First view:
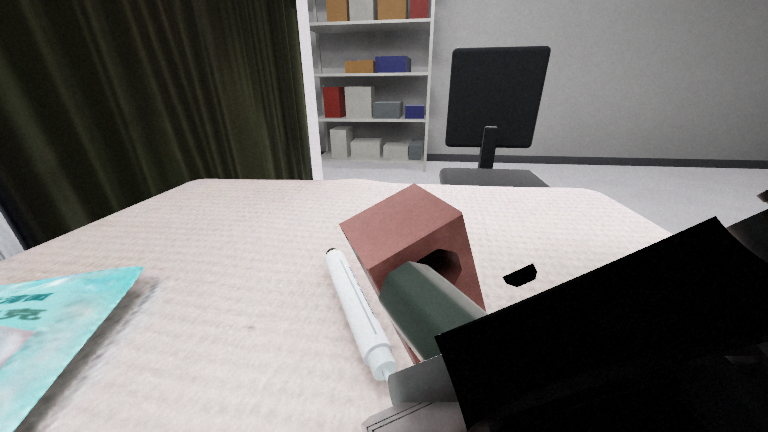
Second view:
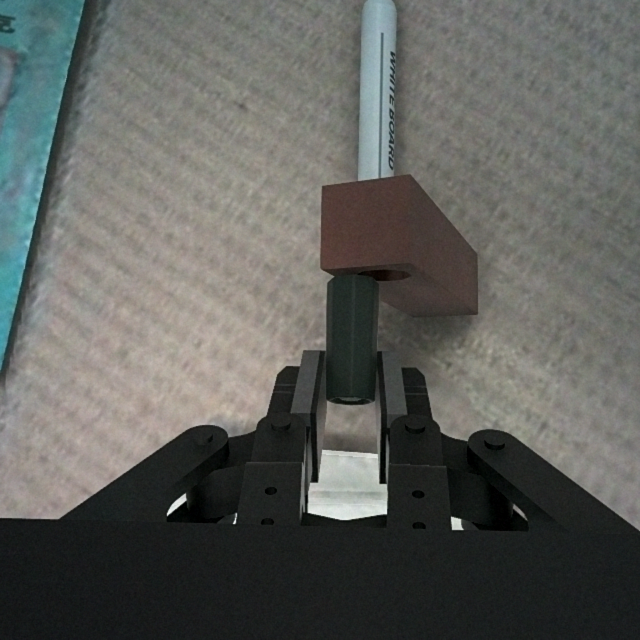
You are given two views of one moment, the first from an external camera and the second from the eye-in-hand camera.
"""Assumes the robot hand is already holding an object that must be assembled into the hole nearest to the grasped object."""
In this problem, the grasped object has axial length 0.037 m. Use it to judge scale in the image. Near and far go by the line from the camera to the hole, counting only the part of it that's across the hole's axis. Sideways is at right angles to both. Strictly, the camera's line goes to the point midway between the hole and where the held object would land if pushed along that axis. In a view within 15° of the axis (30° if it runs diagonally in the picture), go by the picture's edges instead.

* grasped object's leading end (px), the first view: (408, 290)
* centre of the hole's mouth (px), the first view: (435, 276)
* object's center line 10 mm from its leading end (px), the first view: (428, 312)
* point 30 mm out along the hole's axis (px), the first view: (524, 370)
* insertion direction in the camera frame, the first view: [-0.39, -0.38, 0.84]
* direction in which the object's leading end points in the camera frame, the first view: [-0.37, -0.23, 0.90]
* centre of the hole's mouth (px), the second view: (383, 275)
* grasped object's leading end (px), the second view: (353, 283)
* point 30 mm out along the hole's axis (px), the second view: (383, 373)
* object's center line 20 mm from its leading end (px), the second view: (351, 346)
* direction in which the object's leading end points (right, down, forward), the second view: [0.03, -0.95, 0.30]
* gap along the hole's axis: 2.5 mm
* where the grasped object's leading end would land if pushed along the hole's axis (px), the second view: (353, 275)
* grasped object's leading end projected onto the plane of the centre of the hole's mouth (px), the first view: (403, 284)

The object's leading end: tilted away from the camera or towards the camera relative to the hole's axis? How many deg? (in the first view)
8° away

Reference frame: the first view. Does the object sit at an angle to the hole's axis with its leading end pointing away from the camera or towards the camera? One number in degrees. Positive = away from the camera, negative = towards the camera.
8

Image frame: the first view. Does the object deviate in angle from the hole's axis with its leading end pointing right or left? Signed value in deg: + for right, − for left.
-5

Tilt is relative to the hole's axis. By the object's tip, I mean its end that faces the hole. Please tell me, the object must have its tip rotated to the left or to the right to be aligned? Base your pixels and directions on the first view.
To the right.

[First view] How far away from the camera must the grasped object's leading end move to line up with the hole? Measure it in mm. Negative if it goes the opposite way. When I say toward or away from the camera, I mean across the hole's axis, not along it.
5.5

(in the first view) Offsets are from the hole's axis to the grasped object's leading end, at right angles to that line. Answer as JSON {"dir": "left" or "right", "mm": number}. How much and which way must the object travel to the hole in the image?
{"dir": "right", "mm": 7.6}

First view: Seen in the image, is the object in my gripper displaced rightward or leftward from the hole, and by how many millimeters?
Leftward, 7.6 mm
